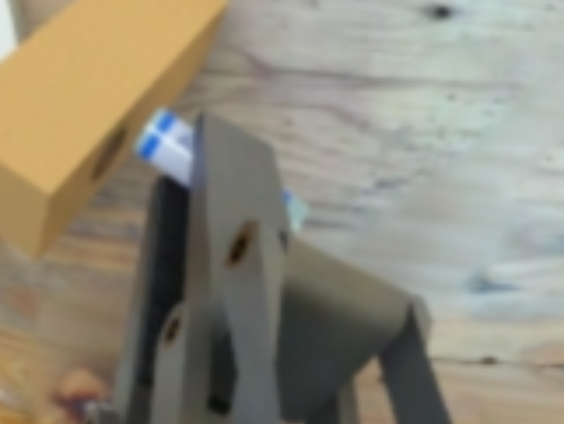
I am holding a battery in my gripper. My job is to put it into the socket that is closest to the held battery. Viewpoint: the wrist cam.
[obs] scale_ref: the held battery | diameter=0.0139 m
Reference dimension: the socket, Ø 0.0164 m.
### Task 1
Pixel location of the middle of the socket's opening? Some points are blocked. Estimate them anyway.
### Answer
[109, 154]

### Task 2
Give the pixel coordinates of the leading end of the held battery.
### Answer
[146, 128]

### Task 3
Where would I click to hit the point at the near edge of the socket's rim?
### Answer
[103, 151]

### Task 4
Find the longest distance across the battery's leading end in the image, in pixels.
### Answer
52 px

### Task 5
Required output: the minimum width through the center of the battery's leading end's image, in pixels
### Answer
4 px

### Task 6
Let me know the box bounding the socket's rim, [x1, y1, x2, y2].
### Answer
[92, 128, 125, 179]

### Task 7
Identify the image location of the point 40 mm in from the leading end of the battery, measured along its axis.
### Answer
[270, 211]

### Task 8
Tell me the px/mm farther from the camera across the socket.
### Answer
0.8

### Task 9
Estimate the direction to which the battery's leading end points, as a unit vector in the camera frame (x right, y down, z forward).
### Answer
[-0.83, -0.55, 0.08]

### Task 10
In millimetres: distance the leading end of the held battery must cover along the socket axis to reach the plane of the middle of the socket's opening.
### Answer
5.9 mm

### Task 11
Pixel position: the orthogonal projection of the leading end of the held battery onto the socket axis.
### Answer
[127, 165]

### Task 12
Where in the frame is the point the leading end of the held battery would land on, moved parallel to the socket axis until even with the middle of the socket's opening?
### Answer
[127, 117]

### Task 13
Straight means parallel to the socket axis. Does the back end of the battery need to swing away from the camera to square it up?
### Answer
No

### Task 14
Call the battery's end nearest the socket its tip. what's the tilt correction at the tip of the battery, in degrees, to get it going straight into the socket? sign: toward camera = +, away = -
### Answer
-6.3°

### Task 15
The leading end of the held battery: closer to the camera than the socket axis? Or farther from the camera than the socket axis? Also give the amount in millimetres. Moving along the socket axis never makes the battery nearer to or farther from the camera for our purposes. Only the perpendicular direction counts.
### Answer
Unclear from this view: somewhere between 19.0 mm closer and 0.0 mm. I'd look again from closer, or from another side.

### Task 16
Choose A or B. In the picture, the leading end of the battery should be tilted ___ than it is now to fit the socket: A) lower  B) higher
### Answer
A
